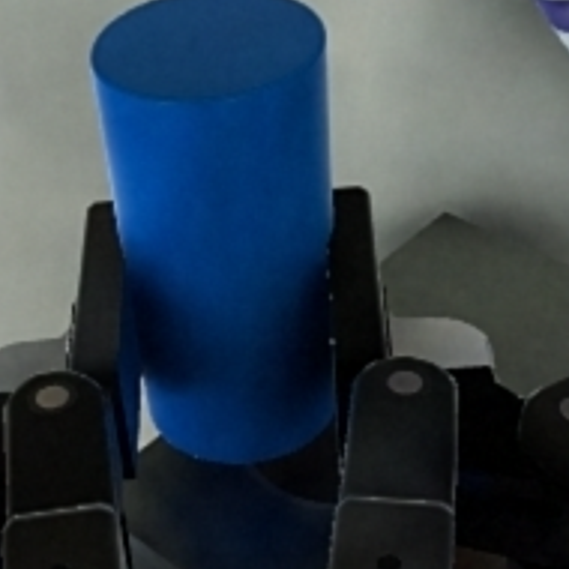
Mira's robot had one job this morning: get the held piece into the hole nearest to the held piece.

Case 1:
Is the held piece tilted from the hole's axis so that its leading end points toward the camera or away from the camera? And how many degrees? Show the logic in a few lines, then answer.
Leading end at [242, 396]
50 mm back along its center line: [214, 110]
If it were straight, that would be at [220, 113]
The difference has a component of 3.7 px away from the camera
At about 4.19 px/mm, that's 3.7 / 4.19 = 0.9 mm
Its back end leans asin(0.9 / 50) = 1° that way, so its leading end points toward the camera
So: Toward, 1 deg

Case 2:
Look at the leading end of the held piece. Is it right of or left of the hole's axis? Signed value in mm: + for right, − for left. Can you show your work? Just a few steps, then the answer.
Leading end at [242, 396], hole at [340, 432]
Gap along the axis ≈ 9.6 mm
Pushed straight in, it lands at [246, 440]
Its miss has a component of 94.3 px left
Scale that way ≈ 6.36 px/mm
Offset = 94.3 / 6.36 = 14.8 mm
So: -14.8

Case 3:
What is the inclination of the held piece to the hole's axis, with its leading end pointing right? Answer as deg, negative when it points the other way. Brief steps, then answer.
Leading end at [242, 396]
50 mm back along its center line: [214, 110]
If it were straight, that would be at [220, 113]
The difference has a component of 7.1 px left
At about 7.83 px/mm, that's 7.1 / 7.83 = 0.9 mm
Its back end leans asin(0.9 / 50) = 1° that way, so its leading end points right
So: 1

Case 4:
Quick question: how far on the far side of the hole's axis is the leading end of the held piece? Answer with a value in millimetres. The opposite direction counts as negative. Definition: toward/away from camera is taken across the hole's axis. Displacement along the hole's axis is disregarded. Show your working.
Leading end at [242, 396], hole at [340, 432]
Gap along the axis ≈ 9.6 mm
Pushed straight in, it lands at [246, 440]
Its miss has a component of 3.8 px toward the camera
Scale that way ≈ 4.52 px/mm
Offset = 3.8 / 4.52 = 0.8 mm
So: -0.8

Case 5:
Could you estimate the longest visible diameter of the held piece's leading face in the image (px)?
191 px

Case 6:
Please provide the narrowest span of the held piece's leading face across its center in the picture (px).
129 px

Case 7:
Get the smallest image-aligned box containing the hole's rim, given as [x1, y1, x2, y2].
[245, 368, 437, 503]

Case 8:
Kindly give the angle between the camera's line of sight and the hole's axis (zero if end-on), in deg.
45 deg
